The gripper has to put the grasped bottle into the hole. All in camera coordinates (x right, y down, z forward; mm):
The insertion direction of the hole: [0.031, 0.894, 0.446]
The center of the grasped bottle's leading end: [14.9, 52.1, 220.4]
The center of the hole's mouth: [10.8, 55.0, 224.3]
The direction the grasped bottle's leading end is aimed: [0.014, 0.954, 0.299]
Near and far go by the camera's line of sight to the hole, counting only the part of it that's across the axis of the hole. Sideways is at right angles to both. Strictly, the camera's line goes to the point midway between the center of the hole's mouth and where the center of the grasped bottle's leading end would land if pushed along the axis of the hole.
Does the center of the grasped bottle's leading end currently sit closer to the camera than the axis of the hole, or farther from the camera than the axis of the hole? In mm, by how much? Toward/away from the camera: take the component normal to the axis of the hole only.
Closer, 1.9 mm

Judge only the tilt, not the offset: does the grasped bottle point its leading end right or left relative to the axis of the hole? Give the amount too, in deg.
Left, 1°

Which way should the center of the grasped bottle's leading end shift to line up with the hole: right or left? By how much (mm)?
Left, 4.3 mm

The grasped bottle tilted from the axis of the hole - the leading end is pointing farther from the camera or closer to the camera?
Closer
